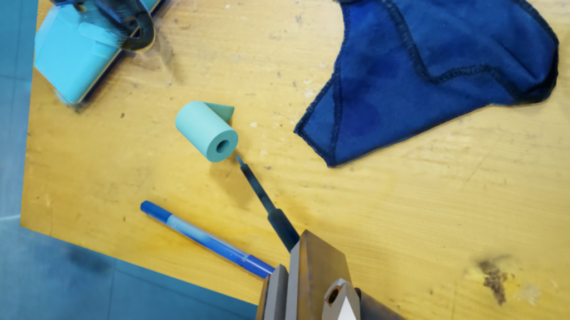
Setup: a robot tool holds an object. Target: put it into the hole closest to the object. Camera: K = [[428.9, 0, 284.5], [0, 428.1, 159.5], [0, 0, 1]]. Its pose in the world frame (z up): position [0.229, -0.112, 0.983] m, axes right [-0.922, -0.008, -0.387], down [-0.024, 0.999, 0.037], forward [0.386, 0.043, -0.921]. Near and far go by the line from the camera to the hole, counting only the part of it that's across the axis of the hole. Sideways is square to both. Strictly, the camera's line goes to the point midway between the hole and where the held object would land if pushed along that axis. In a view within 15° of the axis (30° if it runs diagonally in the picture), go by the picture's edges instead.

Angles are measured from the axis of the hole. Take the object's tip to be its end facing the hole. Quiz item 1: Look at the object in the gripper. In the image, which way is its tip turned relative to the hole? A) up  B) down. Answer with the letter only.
A
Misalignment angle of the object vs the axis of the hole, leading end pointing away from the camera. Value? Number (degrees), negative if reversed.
10.9
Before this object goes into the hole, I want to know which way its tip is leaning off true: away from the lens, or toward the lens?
Away from the lens
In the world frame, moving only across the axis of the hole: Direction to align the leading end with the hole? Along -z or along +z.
-z
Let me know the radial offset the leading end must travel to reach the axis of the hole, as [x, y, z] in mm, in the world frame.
[1.1, 3.4, -4.5]
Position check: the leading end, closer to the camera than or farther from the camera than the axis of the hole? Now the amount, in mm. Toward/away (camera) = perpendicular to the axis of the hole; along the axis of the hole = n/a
5.6 mm closer
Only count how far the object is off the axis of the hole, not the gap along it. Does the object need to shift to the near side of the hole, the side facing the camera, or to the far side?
far
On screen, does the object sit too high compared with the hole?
Yes
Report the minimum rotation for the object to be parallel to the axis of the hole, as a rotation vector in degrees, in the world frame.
[-7, -12, 5]
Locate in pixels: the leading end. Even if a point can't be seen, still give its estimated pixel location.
(237, 156)
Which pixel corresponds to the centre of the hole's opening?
(222, 146)
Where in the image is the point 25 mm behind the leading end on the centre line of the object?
(256, 185)
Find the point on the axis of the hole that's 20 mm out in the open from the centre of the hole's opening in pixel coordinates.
(243, 166)
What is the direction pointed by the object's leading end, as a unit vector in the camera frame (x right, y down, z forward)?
[-0.47, -0.61, 0.64]
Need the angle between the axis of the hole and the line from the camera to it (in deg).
53.8
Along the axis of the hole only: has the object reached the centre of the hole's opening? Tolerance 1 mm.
No
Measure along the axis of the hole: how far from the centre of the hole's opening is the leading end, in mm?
16.2 mm
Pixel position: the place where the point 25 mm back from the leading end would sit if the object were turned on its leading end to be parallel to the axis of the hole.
(266, 183)
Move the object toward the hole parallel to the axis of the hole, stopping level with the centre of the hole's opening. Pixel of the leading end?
(220, 140)
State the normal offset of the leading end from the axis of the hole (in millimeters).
5.8
